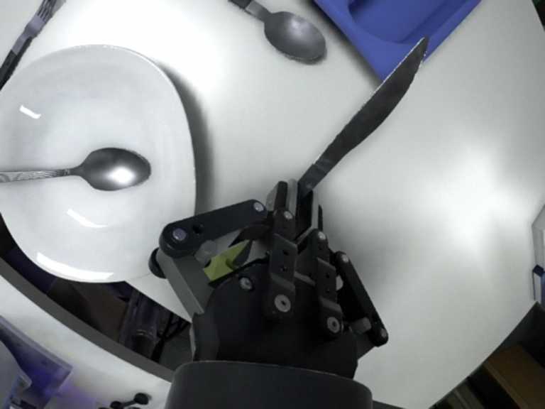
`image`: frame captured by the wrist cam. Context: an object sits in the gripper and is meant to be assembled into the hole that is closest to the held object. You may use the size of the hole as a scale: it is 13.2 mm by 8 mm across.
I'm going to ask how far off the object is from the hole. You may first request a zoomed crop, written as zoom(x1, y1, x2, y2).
zoom(170, 210, 270, 310)
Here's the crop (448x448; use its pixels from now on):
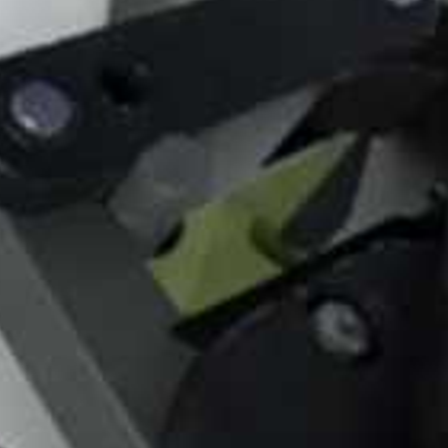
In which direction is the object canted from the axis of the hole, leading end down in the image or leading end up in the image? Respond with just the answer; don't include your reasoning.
down
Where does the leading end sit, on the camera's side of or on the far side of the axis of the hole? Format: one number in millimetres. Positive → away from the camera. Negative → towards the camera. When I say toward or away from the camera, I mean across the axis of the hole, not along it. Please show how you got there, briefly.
Leading end at (295, 244), hole at (276, 246)
Gap along the axis ≈ 4.0 mm
Pushed straight in, it lands at (281, 251)
Its miss has a component of 2.6 px away from the camera
Scale that way ≈ 3.57 px/mm
Offset = 2.6 / 3.57 = 0.7 mm
Answer: 0.7
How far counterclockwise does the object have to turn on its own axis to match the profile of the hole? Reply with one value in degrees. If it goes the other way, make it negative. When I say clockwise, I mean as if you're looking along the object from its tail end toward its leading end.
1
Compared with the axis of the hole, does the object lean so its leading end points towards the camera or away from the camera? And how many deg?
2° away
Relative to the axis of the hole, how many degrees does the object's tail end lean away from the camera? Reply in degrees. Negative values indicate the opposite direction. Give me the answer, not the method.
-2
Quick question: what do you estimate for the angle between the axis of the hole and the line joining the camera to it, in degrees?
47
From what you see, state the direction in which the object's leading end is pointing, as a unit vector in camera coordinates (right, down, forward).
[-0.56, 0.67, 0.49]
